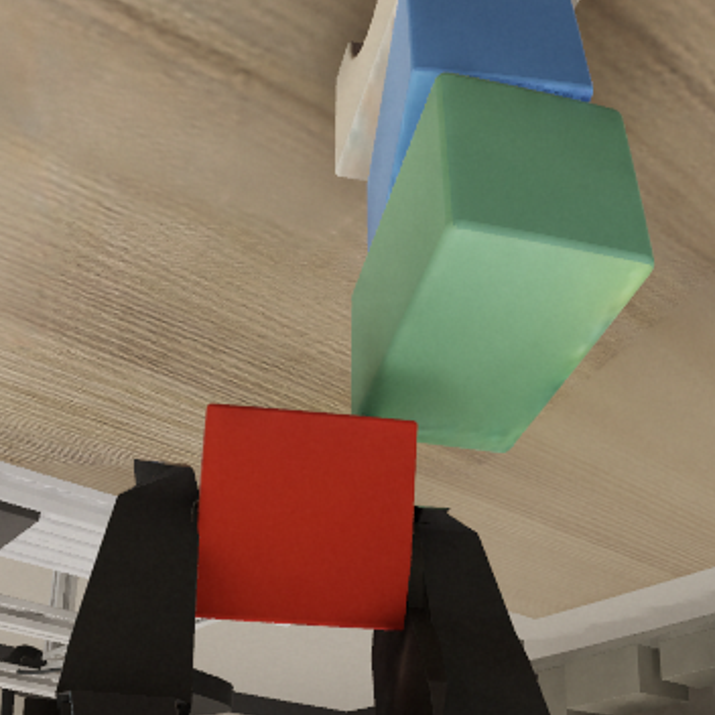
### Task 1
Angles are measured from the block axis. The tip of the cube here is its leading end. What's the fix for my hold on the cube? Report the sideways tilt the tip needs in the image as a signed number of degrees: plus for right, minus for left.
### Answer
-3°
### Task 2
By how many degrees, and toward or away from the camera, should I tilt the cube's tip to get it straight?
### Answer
16 degrees, away from the camera.
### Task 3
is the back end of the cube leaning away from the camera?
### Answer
yes
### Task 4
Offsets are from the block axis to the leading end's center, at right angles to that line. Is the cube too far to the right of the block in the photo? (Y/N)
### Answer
N
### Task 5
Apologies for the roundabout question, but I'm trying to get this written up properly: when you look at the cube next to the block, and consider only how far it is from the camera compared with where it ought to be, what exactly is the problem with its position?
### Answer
It's too far from the camera
